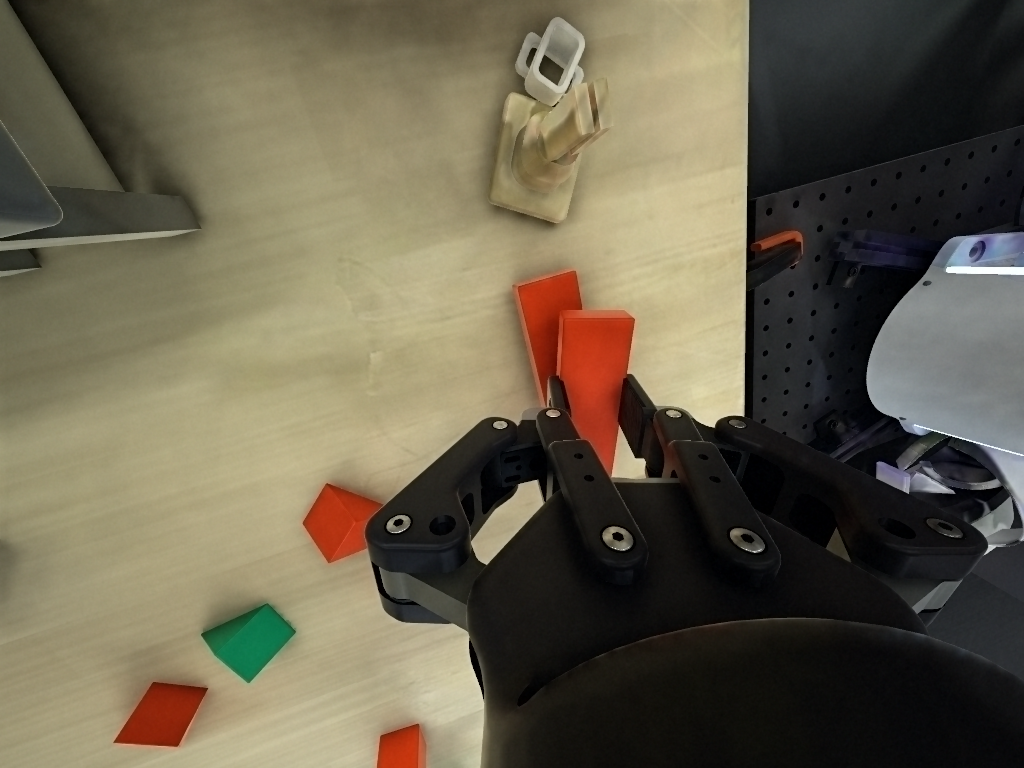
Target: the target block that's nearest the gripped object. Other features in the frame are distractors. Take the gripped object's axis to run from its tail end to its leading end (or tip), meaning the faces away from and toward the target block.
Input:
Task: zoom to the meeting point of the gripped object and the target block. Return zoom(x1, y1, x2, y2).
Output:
zoom(310, 200, 690, 580)
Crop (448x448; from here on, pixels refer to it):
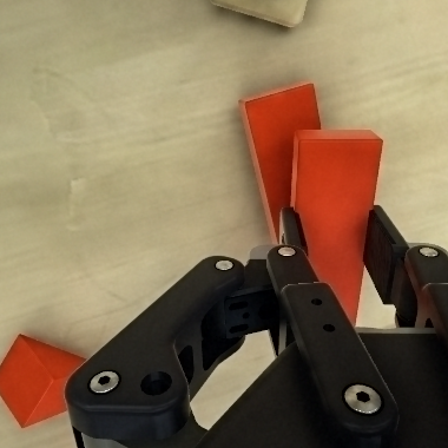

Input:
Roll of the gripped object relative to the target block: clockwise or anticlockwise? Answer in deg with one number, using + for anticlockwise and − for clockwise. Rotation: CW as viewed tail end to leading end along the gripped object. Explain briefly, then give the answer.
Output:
Across its leading end, its midline runs from (288, 232) to (358, 232)
Matched to the target block, that would run from (289, 239) to (358, 225)
So it's rolled about 13° clockwise
Answer: -13

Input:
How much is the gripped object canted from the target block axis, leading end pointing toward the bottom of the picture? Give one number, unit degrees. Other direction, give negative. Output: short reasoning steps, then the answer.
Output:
Leading end at (323, 232)
10 mm back along its center line: (327, 244)
If it were straight, that would be at (333, 241)
The difference has a component of 2.6 px toward the bottom of the picture
At about 2.31 px/mm, that's 2.6 / 2.31 = 1.1 mm
Its tail end leans asin(1.1 / 10) = 6° that way, so its leading end points toward the top of the picture
Answer: -6

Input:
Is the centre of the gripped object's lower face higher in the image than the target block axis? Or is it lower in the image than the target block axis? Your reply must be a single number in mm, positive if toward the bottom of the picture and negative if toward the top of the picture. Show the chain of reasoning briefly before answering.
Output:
Leading end at (323, 232), target block at (300, 194)
Gap along the axis ≈ 12.2 mm
Pushed straight on, it lands at (312, 222)
Its miss has a component of 29.1 px toward the bottom of the picture
Scale that way ≈ 2.15 px/mm
Offset = 29.1 / 2.15 = 13.5 mm
Answer: 13.5

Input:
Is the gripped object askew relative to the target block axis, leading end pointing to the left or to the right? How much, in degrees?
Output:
right, 12°

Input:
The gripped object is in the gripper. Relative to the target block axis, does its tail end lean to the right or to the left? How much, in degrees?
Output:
left, 12°

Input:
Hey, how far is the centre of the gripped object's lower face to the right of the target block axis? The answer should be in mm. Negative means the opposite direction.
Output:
6.4

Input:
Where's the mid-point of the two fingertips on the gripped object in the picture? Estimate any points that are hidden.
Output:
(328, 227)

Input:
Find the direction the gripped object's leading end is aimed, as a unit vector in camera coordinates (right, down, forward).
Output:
[0.00, -0.44, 0.90]
